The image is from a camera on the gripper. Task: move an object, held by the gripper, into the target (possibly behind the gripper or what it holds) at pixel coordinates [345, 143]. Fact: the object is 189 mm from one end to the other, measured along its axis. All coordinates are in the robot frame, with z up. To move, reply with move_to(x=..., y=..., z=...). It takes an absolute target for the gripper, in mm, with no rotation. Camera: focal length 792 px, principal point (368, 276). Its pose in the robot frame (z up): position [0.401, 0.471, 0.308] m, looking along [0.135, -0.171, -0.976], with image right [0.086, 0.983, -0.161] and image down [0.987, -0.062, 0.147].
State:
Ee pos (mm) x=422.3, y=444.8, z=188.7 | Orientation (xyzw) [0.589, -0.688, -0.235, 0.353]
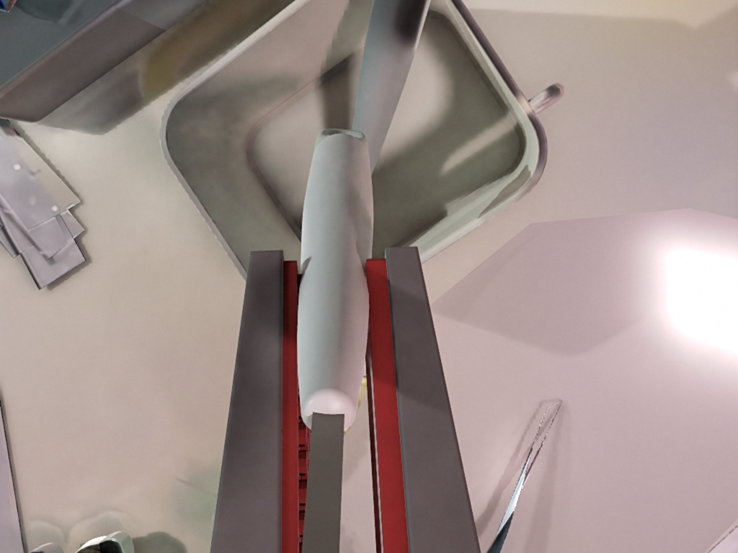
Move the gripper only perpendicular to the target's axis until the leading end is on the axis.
move_to(x=423.4, y=445.0, z=188.7)
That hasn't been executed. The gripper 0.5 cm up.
move_to(x=422.3, y=444.8, z=193.7)
